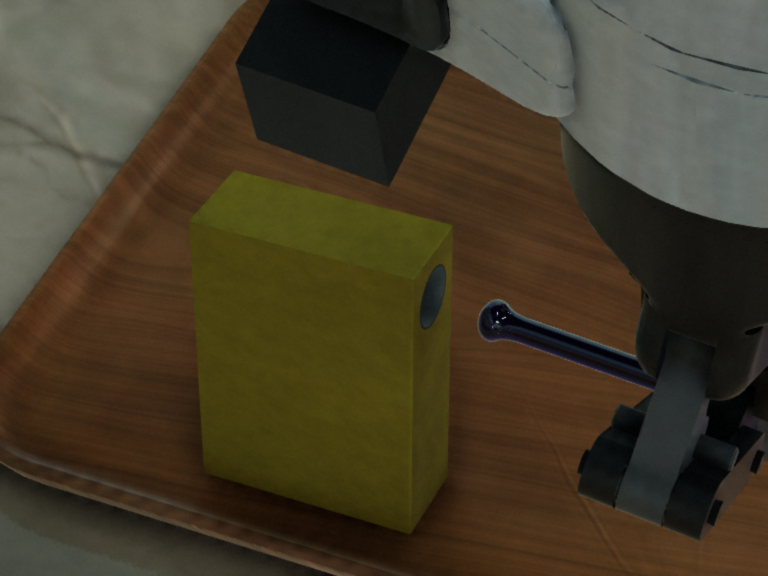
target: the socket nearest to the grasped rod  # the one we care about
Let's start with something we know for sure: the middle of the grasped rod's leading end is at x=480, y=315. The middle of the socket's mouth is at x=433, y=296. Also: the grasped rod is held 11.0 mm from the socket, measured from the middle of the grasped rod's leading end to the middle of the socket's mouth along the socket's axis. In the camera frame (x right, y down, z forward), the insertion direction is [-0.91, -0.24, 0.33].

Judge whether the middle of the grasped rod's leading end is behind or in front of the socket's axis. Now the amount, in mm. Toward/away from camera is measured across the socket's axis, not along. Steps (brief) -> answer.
Leading end at x=480, y=315, socket at x=433, y=296
Gap along the axis ≈ 11.0 mm
Pushed straight in, it lands at x=437, y=303
Its miss has a component of 5.7 px away from the viewer
Scale that way ≈ 1.29 px/mm
Offset = 5.7 / 1.29 = 4.4 mm
Final answer: 4.4 mm behind
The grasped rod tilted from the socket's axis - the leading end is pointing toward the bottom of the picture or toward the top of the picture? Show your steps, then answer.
Leading end at x=480, y=315
30 mm back along its center line: x=598, y=356
If it were straight, that would be at x=600, y=347
The difference has a component of 10.0 px toward the bottom of the picture
At about 4.33 px/mm, that's 10.0 / 4.33 = 2.3 mm
Its back end leans asin(2.3 / 30) = 4° that way, so its leading end points toward the top of the picture
Final answer: Up
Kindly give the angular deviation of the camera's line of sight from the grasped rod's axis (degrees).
75
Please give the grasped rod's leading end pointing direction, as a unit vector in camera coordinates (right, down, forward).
[-0.90, -0.32, 0.30]
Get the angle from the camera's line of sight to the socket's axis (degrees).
72
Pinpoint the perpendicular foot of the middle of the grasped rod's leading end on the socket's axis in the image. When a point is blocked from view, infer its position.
x=476, y=308
